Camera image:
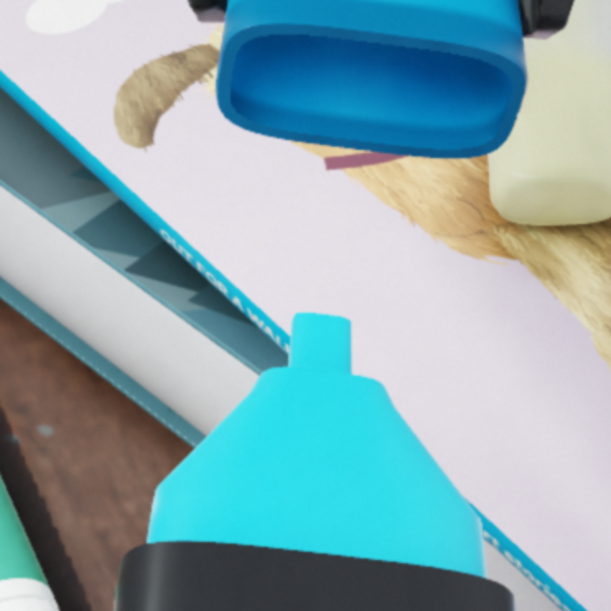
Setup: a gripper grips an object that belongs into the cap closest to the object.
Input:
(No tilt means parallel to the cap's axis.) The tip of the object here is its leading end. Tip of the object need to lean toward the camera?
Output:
No

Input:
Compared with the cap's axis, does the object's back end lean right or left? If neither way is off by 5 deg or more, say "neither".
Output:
neither
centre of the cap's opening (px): [369, 93]
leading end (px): [321, 314]
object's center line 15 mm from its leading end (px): [316, 475]
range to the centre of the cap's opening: 14.3 cm
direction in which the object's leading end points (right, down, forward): [0.06, -0.80, 0.59]
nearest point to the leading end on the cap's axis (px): [365, 312]
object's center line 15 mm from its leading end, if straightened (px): [315, 470]
